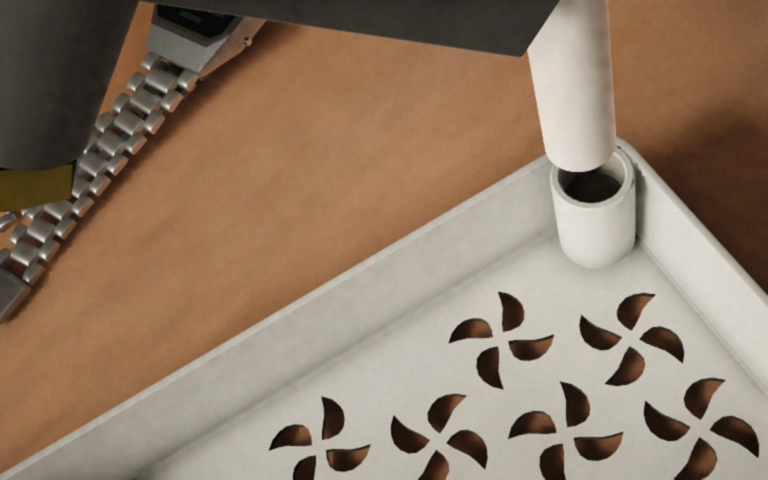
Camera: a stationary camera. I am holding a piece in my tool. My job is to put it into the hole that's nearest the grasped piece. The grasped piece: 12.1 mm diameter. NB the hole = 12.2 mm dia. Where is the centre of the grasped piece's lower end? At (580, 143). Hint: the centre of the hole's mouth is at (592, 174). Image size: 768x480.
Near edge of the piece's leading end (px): (582, 172)
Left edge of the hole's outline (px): (559, 177)
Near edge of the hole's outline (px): (594, 201)
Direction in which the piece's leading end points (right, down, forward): [0.25, 0.49, 0.83]
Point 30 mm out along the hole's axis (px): (584, 75)
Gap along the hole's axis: 18.6 mm
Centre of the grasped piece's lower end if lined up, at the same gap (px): (587, 117)
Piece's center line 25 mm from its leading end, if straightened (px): (571, 48)
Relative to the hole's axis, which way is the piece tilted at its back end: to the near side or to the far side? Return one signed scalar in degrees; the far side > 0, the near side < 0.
0.8
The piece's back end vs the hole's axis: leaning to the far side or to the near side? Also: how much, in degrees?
Far side, 0.8 deg
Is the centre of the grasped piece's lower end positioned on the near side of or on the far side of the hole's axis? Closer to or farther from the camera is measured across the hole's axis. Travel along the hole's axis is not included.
Near side
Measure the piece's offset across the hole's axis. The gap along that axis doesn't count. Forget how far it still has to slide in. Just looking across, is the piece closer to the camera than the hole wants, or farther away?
closer
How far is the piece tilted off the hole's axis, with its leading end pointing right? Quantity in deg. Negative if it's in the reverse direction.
0.7
